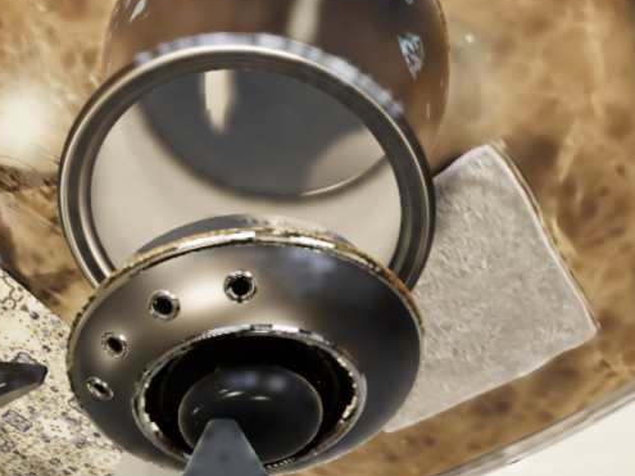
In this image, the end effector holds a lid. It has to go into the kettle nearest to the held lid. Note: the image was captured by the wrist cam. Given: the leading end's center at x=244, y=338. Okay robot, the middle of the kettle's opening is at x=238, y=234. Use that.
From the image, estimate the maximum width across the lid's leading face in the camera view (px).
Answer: 292
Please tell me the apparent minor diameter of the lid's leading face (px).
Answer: 213
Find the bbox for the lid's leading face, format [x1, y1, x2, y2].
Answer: [96, 212, 389, 425]
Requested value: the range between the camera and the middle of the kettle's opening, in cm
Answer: 12.6 cm
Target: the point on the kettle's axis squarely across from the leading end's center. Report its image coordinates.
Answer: x=231, y=265
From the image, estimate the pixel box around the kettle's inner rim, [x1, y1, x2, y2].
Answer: [69, 57, 421, 360]
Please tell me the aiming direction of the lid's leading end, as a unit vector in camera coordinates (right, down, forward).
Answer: [-0.01, -0.54, 0.84]
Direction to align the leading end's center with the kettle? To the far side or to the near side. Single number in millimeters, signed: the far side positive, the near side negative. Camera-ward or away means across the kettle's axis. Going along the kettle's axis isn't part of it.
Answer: -20.5
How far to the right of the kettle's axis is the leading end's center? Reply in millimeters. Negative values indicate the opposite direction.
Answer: 6.2
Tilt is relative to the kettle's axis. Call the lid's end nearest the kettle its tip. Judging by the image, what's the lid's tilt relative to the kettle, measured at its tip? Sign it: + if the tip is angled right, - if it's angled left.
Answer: -10°
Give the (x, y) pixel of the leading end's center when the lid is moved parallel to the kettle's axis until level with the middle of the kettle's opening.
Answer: x=250, y=304
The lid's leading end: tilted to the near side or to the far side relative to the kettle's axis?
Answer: far side
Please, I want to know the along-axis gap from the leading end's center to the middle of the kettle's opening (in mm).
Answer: 12.2
